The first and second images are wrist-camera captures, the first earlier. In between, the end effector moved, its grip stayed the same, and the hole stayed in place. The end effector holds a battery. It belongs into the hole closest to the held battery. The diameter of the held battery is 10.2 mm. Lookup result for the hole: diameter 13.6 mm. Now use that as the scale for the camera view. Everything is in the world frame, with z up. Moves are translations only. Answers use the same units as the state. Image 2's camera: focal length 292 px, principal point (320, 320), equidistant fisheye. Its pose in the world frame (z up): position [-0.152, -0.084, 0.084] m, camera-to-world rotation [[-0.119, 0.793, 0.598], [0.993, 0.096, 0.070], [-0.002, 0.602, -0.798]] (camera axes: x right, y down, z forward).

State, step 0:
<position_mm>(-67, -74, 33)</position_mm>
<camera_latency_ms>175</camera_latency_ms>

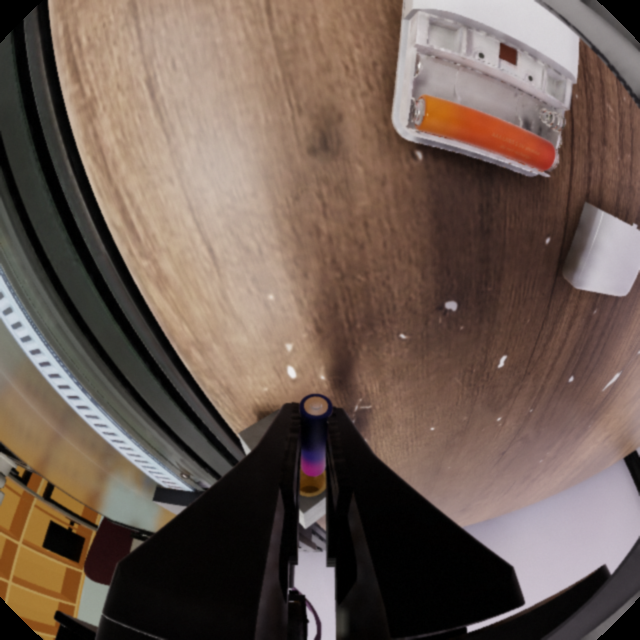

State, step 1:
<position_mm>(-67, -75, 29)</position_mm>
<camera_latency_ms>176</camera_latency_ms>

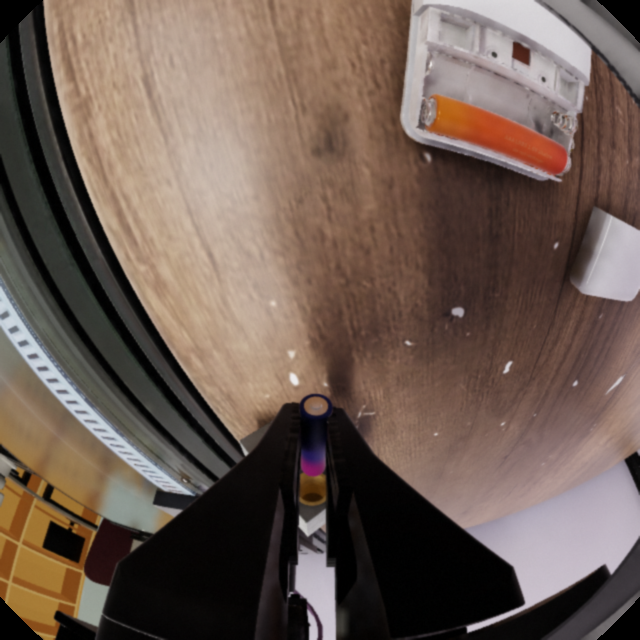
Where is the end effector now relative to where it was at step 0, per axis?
(0, -1, -4)
